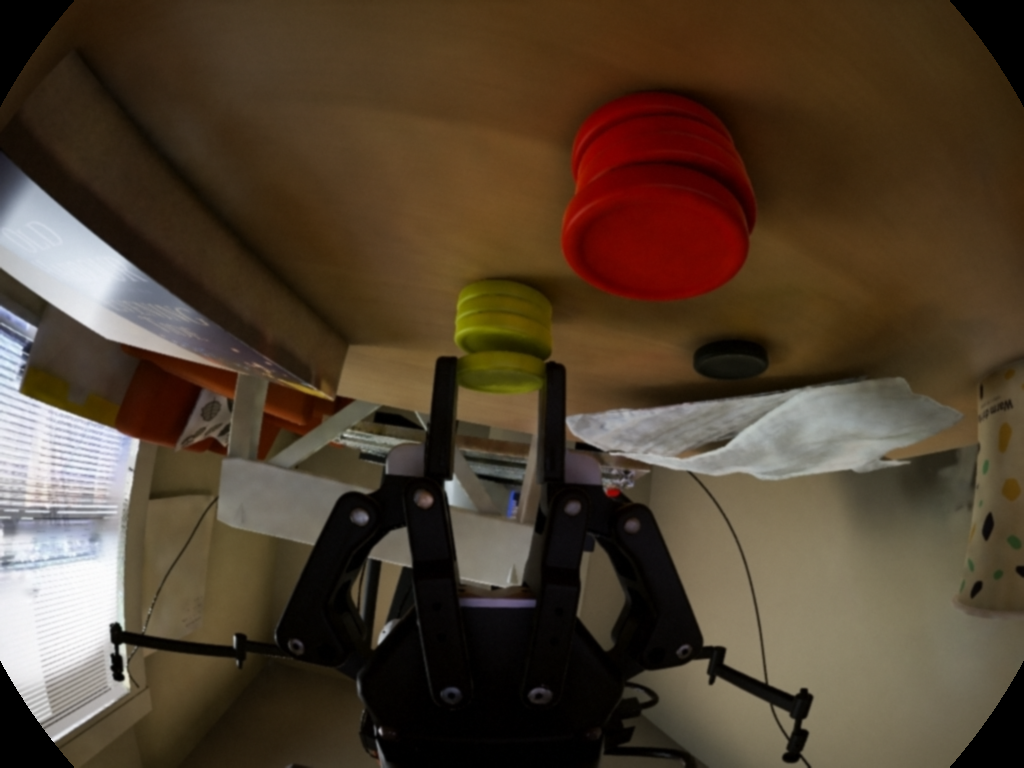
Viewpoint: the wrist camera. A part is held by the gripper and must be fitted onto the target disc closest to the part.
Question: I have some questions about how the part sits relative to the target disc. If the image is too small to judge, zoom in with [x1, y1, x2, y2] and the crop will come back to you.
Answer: [430, 250, 640, 460]
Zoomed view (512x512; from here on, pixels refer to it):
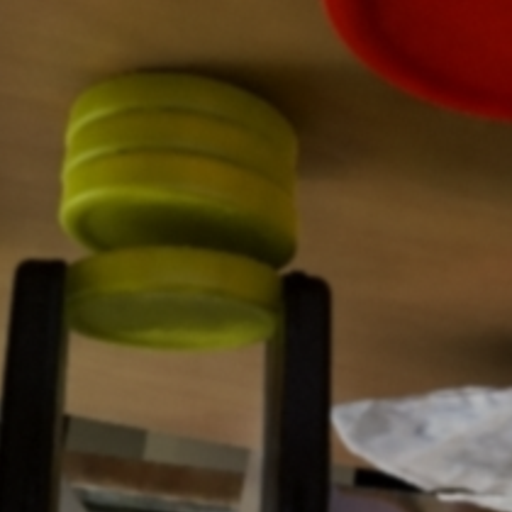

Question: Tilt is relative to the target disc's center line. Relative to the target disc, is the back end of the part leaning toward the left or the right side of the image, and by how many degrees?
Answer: Toward the right side, 7 degrees

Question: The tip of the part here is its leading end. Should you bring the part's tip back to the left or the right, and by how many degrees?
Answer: The right, 7°

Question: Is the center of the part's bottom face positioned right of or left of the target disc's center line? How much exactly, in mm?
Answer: 0.4 mm right

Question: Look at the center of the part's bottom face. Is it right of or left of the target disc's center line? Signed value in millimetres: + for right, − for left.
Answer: 0.4

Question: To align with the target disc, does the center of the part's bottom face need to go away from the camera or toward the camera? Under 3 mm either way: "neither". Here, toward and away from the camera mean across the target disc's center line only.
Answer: toward
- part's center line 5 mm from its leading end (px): (171, 319)
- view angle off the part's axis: 72°
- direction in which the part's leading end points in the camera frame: [0.03, -0.96, 0.27]
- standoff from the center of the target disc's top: 3.9 mm
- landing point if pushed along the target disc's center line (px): (177, 257)
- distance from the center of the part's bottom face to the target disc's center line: 5.8 mm
